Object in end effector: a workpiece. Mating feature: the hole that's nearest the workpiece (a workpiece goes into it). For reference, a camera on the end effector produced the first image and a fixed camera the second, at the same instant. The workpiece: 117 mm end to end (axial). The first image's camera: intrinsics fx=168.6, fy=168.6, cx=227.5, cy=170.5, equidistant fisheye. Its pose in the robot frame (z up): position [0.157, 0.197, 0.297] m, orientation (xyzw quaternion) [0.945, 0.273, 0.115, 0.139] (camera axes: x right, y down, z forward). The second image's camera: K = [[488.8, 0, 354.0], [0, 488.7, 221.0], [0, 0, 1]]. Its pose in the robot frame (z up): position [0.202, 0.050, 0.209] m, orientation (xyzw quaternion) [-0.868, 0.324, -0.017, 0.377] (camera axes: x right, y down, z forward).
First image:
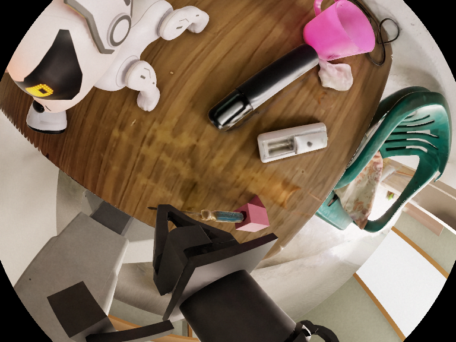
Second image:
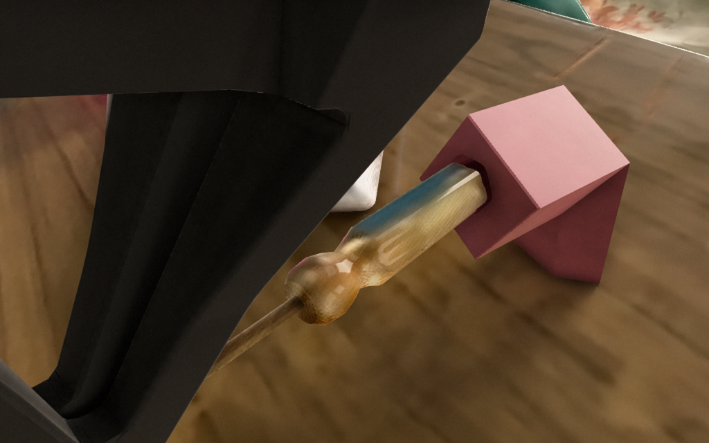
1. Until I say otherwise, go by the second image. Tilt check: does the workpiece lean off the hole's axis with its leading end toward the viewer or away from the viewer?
away
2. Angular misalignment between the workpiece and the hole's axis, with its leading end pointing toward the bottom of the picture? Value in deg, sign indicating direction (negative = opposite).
-9
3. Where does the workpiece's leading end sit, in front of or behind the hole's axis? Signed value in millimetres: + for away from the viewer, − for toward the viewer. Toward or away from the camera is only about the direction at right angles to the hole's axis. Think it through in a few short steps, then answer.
The second image: leading end at x=469, y=183, hole at x=467, y=184
The first image: leading end at x=241, y=217, hole at x=242, y=216
Let g be the gap along the axis, d the offset away from the second image's camera, and s the offset downward in the second image
s ≈ -0.1 mm
In the second image it looks -0.4 mm out along the axis: 0.72 g + 0.7 d = -0.4
In the first image it looks 2.1 mm across the axis (down is positive): -0.98 d + 0.21 s = 2.1
Solving: g = 1.5 mm, d = -2.2 mm
=> -2.2
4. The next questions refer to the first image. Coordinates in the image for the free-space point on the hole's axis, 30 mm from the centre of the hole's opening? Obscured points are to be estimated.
x=224, y=212
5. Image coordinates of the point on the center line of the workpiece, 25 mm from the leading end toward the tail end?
x=224, y=216
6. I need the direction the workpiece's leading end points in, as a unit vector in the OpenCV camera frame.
[0.85, 0.20, 0.49]
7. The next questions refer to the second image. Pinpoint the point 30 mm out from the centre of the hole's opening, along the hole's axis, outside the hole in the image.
x=375, y=222
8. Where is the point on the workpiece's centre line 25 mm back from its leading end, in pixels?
x=406, y=228
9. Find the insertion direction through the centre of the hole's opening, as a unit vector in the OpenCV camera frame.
[0.80, -0.32, 0.51]
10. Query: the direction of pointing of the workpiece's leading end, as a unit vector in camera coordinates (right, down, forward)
[0.68, -0.43, 0.59]
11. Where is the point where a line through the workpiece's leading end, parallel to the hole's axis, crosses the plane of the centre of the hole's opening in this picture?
x=473, y=181
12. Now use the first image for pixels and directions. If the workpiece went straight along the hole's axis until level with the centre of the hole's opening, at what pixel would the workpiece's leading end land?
x=242, y=217
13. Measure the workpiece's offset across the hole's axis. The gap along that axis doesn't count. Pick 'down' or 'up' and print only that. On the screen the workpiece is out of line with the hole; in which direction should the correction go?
up
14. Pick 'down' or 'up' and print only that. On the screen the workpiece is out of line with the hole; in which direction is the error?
down
